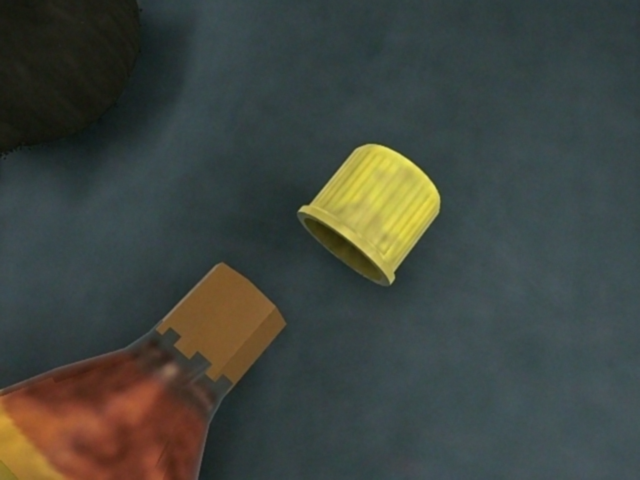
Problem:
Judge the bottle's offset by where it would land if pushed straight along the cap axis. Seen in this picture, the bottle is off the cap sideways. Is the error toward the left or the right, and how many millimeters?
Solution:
Toward the left, 12 mm
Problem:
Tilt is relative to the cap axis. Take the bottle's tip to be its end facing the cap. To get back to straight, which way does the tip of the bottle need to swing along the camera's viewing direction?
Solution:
Toward the camera
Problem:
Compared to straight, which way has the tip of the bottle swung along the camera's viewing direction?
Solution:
Away from the camera
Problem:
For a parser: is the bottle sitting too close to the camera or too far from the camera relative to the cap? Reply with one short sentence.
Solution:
It is too far from the camera.
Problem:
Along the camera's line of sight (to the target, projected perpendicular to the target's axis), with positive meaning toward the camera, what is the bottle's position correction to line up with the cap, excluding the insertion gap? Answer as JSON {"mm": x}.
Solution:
{"mm": 4}
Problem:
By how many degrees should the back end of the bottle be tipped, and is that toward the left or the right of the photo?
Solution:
3°, toward the right.
